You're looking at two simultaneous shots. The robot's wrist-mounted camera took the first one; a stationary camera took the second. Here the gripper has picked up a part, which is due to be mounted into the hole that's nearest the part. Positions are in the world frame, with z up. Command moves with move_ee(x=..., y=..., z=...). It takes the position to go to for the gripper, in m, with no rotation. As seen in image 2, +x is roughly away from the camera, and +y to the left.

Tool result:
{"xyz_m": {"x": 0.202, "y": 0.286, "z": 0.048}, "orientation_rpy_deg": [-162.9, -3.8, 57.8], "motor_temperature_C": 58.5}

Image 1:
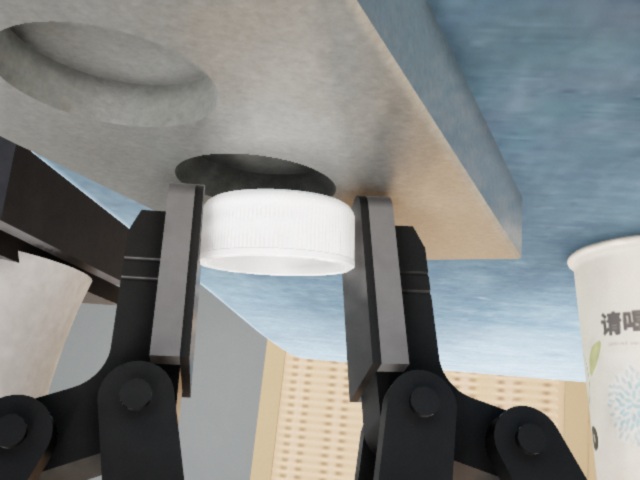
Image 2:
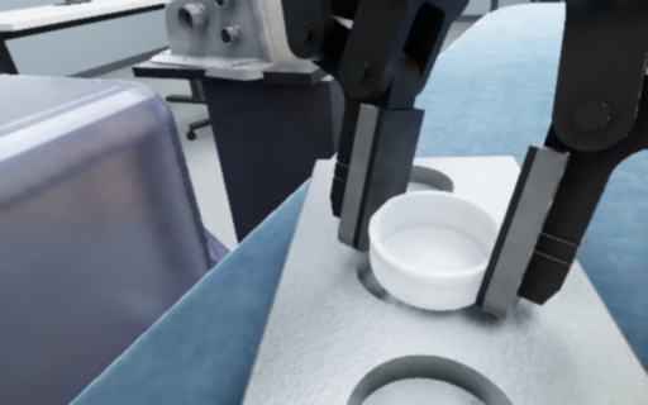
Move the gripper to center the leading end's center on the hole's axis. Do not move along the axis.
move_ee(x=0.206, y=0.290, z=0.048)
